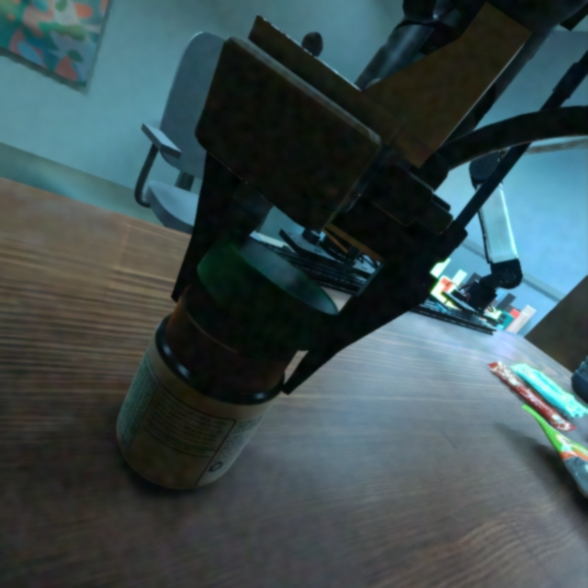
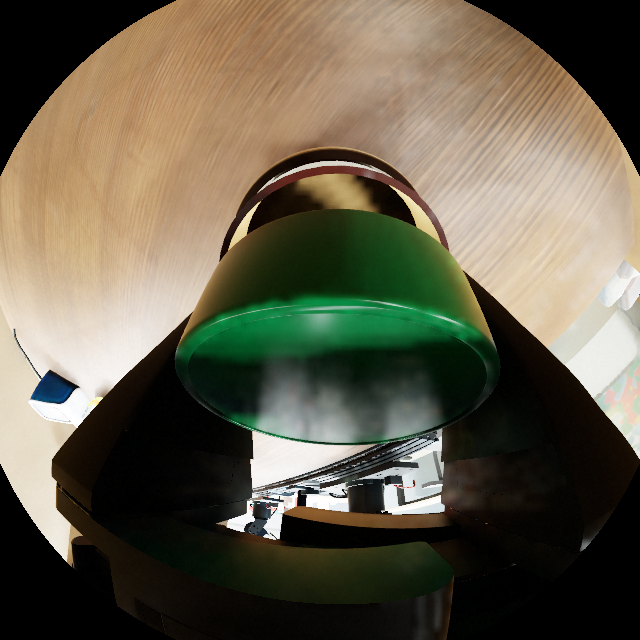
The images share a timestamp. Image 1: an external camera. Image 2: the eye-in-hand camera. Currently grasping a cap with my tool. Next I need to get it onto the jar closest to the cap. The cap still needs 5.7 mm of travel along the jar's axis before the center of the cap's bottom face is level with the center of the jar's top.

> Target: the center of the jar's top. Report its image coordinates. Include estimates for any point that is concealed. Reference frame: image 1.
(243, 317)
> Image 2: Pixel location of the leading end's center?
(338, 337)
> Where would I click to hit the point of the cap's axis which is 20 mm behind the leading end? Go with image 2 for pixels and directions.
(335, 413)
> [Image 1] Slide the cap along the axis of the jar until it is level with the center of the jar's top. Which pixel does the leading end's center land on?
(253, 312)
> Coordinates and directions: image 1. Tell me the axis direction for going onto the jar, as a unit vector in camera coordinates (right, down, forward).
[-0.48, 0.81, 0.34]
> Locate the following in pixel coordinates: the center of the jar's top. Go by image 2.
(337, 291)
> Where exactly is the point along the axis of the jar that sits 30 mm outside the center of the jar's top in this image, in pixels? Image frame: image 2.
(347, 400)
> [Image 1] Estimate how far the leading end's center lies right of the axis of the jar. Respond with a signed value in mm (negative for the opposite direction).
3.2
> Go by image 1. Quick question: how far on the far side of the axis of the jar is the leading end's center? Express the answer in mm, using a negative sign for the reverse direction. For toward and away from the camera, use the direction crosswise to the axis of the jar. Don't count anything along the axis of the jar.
9.6
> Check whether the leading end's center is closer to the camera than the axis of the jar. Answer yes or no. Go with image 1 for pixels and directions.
No
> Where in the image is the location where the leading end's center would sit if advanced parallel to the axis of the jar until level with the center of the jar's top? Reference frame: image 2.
(337, 322)
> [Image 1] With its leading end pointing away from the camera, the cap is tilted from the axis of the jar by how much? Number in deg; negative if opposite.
-7
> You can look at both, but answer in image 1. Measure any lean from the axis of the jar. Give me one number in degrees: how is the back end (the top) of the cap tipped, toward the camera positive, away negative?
-7°
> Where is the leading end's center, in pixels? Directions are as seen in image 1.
(258, 303)
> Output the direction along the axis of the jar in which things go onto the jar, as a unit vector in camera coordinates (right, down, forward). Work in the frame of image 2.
[0.00, -0.65, 0.76]
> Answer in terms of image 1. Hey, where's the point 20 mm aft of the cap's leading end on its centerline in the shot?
(282, 270)
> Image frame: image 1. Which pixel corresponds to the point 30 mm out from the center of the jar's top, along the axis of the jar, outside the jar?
(273, 263)
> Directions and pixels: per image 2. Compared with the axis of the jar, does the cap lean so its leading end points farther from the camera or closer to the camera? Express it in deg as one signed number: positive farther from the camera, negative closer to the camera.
-8
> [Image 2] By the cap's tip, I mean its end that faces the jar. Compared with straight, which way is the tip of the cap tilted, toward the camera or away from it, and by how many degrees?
Toward the camera, 8°
